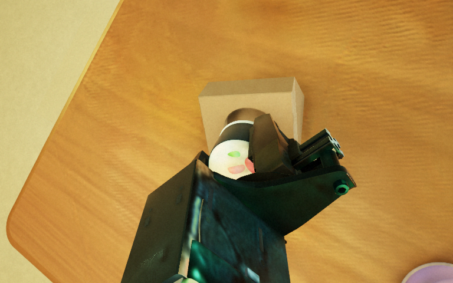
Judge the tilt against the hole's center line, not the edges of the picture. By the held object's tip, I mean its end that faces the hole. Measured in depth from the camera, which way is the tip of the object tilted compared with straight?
Away from the camera
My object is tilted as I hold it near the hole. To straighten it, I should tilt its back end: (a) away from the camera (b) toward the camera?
a
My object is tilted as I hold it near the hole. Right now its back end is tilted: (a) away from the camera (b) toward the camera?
b
